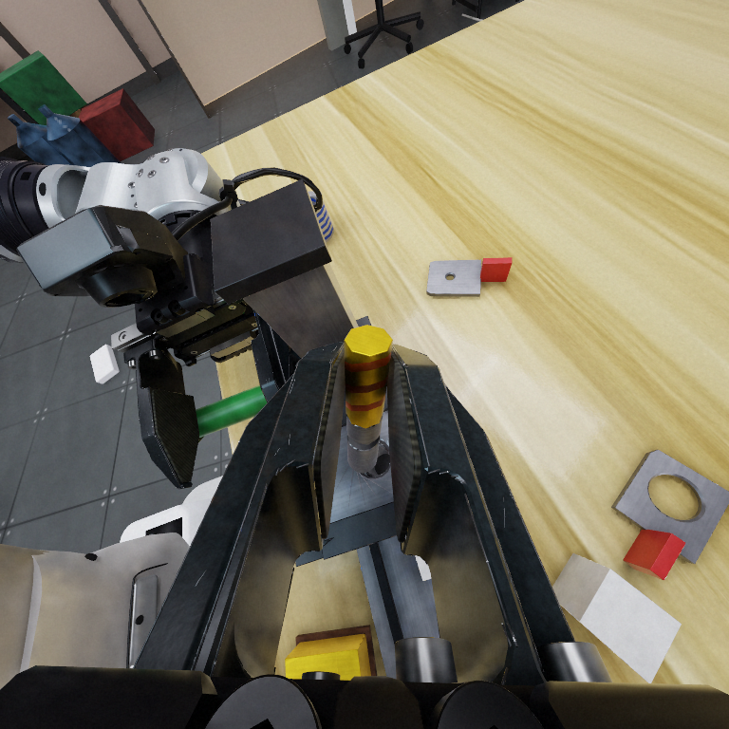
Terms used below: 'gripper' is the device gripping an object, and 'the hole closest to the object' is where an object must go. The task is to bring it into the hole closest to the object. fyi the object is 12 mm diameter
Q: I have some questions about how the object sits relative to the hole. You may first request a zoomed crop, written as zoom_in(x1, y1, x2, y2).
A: zoom_in(260, 400, 400, 540)
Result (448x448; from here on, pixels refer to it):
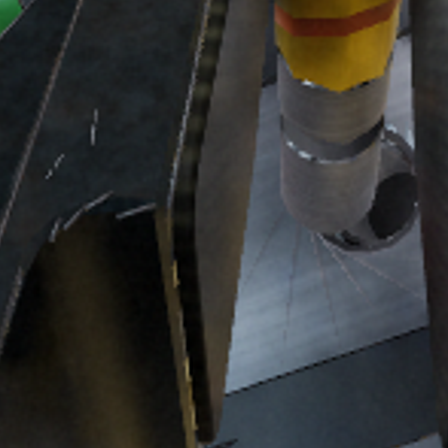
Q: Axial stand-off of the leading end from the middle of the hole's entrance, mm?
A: Hard to tell from nearly end-on: roughly 0 to 12 mm. A side view would help.
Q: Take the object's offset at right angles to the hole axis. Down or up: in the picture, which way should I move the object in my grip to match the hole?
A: up
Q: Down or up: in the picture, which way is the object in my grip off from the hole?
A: down
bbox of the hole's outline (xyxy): [305, 127, 420, 250]
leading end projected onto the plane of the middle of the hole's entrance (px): [341, 203]
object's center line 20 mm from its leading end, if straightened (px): [285, 178]
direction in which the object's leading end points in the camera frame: [-0.03, 0.71, 0.71]
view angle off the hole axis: 13°
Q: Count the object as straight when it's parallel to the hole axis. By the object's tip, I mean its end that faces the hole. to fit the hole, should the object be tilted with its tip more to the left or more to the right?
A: right
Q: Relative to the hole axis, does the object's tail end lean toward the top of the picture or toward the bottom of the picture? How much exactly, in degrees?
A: 20° up
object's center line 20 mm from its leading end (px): [331, 116]
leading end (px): [327, 196]
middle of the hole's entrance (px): [362, 187]
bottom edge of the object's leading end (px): [327, 238]
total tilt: 25°
